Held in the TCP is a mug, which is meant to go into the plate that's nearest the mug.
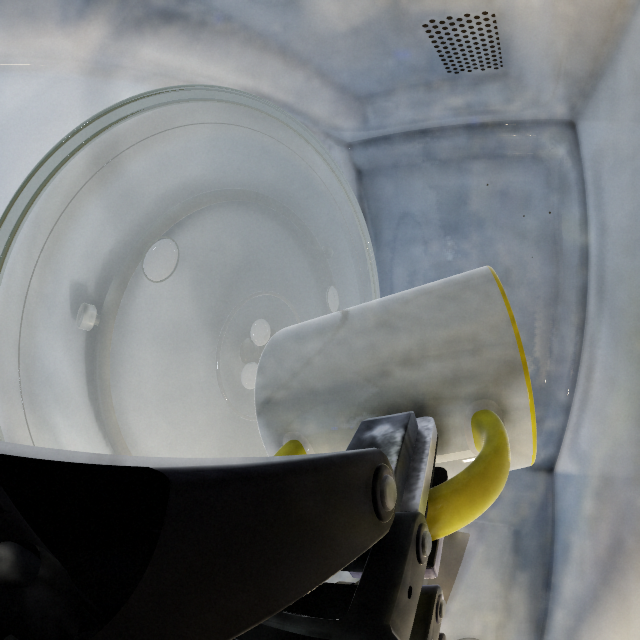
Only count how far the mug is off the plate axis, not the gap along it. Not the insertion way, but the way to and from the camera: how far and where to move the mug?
7 mm closer to the camera

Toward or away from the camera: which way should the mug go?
Toward the camera

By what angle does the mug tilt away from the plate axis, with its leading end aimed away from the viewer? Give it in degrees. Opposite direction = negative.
-1

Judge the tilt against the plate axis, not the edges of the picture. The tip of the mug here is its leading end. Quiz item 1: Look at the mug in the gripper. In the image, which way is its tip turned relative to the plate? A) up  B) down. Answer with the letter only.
B

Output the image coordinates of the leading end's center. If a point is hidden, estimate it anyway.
[306, 408]

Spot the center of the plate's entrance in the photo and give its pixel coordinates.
[279, 359]

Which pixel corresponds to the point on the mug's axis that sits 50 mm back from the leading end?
[407, 390]

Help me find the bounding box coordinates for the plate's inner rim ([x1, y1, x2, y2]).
[2, 104, 376, 586]

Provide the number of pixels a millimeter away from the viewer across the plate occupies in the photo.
1.3

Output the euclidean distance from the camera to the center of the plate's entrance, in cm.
16.5 cm

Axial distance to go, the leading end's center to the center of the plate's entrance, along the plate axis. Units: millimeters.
17 mm

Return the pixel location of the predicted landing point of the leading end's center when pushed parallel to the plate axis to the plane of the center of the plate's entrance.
[279, 401]

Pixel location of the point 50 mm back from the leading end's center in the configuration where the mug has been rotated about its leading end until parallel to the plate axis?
[406, 428]
